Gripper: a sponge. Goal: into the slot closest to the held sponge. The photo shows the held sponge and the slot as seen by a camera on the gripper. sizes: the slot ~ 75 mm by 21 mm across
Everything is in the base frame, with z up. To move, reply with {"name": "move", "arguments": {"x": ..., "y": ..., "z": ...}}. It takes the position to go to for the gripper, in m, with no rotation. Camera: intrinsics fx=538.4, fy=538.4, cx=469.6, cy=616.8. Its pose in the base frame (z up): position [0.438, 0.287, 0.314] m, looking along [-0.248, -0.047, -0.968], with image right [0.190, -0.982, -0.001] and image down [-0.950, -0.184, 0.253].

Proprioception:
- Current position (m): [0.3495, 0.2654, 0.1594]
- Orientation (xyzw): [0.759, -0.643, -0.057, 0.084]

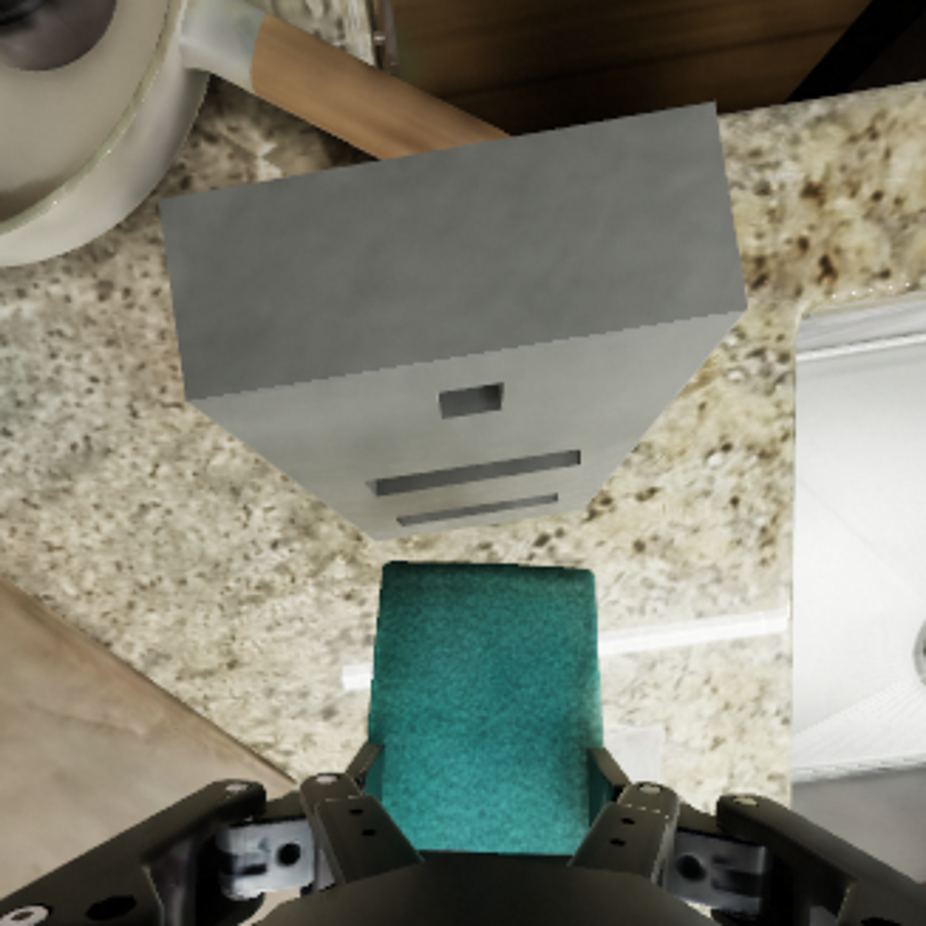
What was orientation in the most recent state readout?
[0.759, -0.643, -0.057, 0.084]

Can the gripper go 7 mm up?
{"name": "move", "arguments": {"x": 0.3495, "y": 0.2654, "z": 0.1664}}
